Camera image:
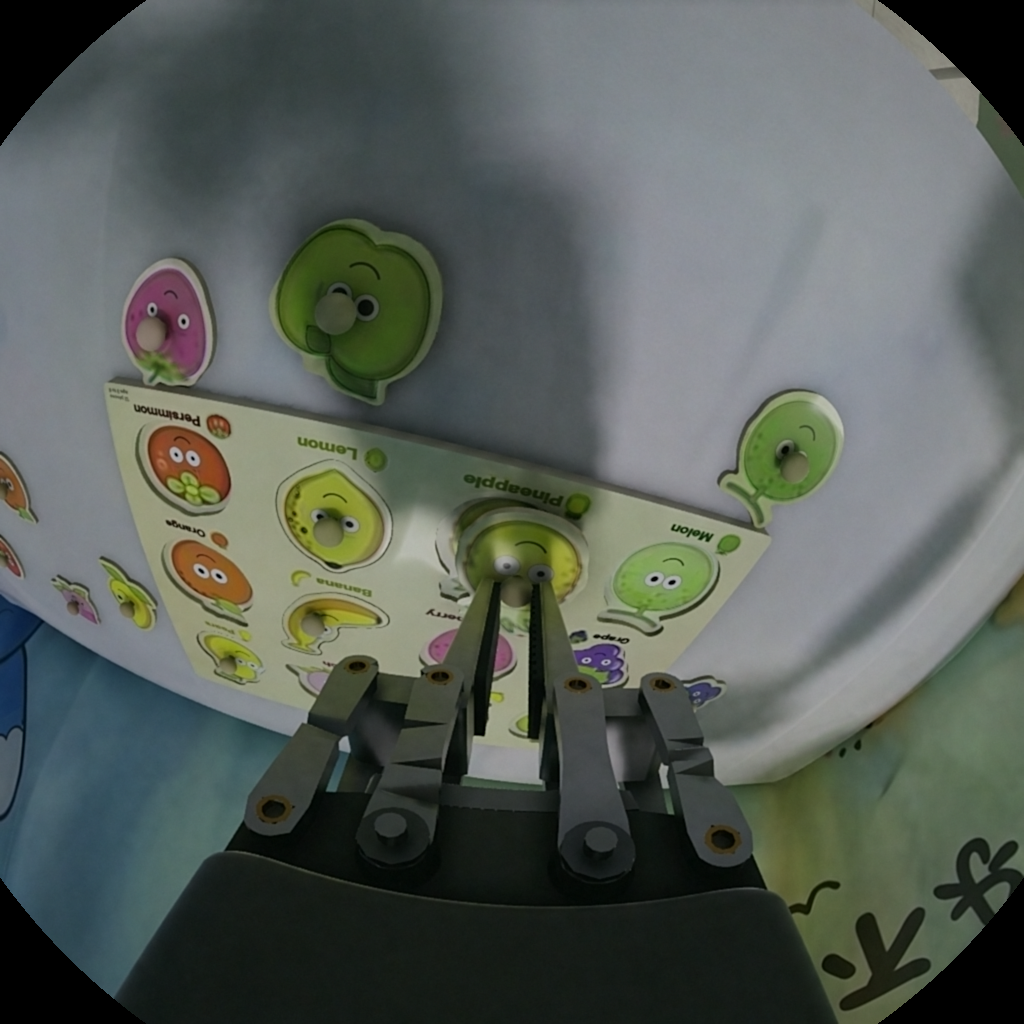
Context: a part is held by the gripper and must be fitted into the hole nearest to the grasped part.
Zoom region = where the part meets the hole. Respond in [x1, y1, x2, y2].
[360, 410, 670, 720]
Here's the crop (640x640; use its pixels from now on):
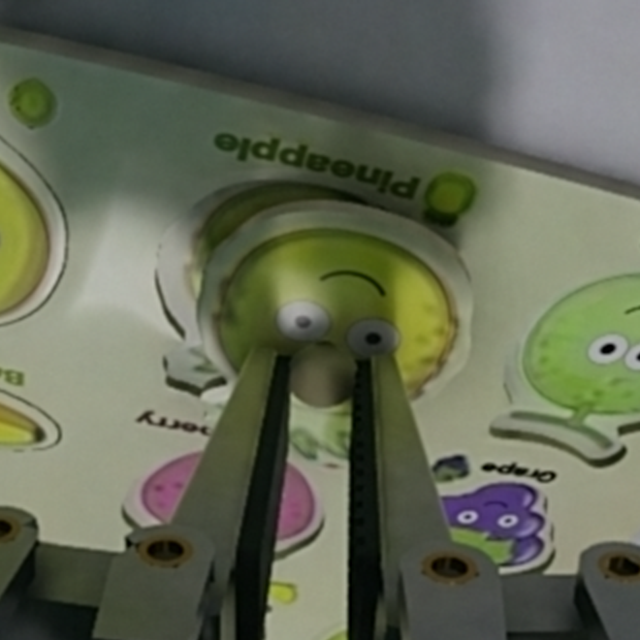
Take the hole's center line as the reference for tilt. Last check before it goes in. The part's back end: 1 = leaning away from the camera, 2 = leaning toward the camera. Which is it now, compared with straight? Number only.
2
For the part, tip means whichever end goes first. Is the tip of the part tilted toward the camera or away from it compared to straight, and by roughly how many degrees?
Away from the camera, 3°
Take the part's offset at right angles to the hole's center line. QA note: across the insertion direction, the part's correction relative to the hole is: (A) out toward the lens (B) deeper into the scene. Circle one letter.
B
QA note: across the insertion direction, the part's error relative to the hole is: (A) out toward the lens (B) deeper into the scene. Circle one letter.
A
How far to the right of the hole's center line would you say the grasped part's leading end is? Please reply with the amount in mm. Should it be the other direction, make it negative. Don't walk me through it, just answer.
9
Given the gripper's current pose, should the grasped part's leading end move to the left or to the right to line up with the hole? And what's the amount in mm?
left, 9 mm
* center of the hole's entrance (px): (279, 315)
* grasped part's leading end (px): (327, 344)
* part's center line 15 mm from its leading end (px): (323, 401)
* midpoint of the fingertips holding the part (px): (320, 411)
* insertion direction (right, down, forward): [0.00, -0.59, 0.81]
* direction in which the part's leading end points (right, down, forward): [0.06, -0.55, 0.83]
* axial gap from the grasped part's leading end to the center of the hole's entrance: 10 mm
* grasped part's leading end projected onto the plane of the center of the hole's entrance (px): (327, 308)
